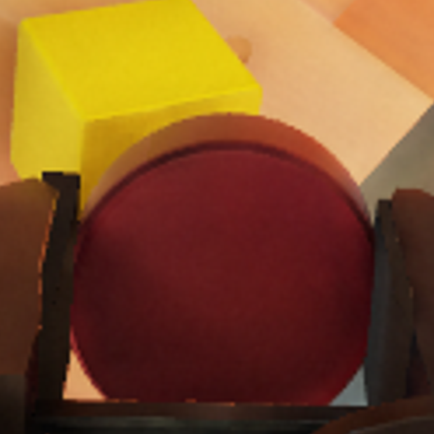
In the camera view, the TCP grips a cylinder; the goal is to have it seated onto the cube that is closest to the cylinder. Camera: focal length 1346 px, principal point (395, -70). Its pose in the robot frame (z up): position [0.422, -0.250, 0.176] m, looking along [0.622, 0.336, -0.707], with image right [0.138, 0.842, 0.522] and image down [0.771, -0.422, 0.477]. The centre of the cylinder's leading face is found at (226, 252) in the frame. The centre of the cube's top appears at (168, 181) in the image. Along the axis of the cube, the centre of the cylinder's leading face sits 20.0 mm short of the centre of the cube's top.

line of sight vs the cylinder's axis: 21 deg

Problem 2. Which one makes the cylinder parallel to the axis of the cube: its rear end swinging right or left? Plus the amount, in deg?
12 deg right

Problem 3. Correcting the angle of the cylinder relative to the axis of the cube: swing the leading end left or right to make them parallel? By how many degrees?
12 deg left
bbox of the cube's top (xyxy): [69, 87, 266, 275]

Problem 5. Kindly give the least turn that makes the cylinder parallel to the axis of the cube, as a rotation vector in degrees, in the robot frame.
[-17, 30, 0]

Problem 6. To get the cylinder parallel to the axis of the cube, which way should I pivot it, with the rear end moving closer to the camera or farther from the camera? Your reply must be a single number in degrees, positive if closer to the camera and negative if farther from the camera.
-33

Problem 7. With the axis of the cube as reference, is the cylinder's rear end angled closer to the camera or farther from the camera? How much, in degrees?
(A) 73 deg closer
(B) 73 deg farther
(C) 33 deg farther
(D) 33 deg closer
D

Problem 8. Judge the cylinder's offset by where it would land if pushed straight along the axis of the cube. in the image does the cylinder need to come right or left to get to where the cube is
left

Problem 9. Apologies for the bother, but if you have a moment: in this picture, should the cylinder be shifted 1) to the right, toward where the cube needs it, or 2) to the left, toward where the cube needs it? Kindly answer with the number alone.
2

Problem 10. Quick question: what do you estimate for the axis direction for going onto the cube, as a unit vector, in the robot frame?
[0.00, 0.00, -1.00]
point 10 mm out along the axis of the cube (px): (195, 222)

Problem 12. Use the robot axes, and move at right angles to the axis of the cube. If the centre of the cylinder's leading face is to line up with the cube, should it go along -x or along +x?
+x

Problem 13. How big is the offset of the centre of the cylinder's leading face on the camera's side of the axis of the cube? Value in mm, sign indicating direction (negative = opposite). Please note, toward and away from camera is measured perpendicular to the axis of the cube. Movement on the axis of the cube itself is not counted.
2.3

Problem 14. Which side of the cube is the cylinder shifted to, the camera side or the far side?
The camera side, 2.3 mm.
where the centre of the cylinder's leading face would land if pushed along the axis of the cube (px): (169, 167)
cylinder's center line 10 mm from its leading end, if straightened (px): (257, 299)
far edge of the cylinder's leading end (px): (286, 377)
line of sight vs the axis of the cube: 47 deg
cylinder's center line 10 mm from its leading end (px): (226, 279)
